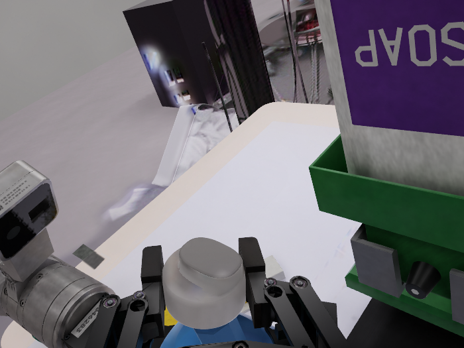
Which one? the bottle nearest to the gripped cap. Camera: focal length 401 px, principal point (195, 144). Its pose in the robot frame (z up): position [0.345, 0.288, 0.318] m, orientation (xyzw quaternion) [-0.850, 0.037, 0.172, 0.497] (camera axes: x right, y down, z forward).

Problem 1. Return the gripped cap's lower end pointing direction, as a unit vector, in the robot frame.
[-0.26, -0.04, -0.96]

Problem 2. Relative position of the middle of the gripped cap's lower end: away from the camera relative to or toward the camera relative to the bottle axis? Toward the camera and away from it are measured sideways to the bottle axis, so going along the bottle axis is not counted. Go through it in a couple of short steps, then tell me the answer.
Lower end at (205, 294), bottle at (210, 314)
Gap along the axis ≈ 5.1 mm
Pushed straight on, it lands at (209, 302)
Its miss has a component of 11.7 px away from the camera
Scale that way ≈ 1.93 px/mm
Offset = 11.7 / 1.93 = 6.1 mm
Answer: Away

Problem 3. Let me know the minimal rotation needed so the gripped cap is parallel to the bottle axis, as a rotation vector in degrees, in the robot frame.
[2, -15, 0]

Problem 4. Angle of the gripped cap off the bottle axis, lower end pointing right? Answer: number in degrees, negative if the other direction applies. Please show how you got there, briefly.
Lower end at (205, 294)
20 mm back along its center line: (202, 258)
If it were straight, that would be at (188, 260)
The difference has a component of 13.0 px right
At about 2.59 px/mm, that's 13.0 / 2.59 = 5.0 mm
Its upper end leans asin(5.0 / 20) = 14° that way, so its lower end points left
Answer: -14

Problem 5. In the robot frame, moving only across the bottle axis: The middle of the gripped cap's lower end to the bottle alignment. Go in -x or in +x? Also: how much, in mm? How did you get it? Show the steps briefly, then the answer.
Move right ≈ -1.6 mm, along [0.90, 0.43, 0.00]
Move away from the camera ≈ -6.1 mm, along [-0.43, 0.90, 0.00]
x: -1.6 × 0.9 + -6.1 × -0.43 = 1.2 mm
Answer: +x, 1.2 mm

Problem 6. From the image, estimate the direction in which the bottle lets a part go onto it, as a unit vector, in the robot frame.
[0.00, 0.00, -1.00]

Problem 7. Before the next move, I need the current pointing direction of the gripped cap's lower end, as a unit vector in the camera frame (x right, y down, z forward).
[0.07, 0.88, 0.47]

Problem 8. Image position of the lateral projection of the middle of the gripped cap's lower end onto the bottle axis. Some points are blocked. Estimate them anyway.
(206, 306)
